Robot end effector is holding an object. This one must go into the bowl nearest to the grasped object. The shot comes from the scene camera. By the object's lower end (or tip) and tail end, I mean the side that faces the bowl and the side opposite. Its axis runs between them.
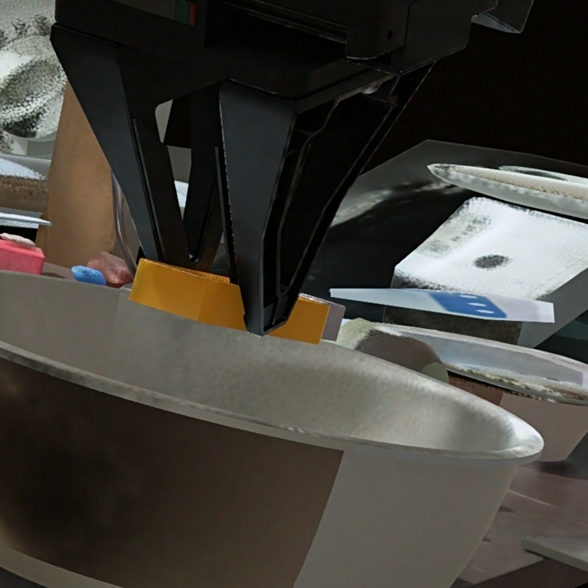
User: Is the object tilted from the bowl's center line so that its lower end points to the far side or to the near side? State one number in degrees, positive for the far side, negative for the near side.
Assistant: -5
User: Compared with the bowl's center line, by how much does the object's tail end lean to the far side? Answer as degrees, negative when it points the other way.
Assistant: 5
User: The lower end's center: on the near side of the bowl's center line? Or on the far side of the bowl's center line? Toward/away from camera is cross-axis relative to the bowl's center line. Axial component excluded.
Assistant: far side
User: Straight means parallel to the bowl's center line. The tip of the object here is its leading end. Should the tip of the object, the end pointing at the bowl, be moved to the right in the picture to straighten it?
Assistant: Yes
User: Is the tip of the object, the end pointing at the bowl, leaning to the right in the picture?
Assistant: No
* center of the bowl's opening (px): [218, 357]
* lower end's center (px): [246, 326]
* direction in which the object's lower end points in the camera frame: [-0.27, 0.96, 0.03]
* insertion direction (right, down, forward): [-0.24, 0.96, 0.11]
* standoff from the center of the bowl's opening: 7.4 mm
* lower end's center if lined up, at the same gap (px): [225, 329]
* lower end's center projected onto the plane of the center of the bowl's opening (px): [239, 353]
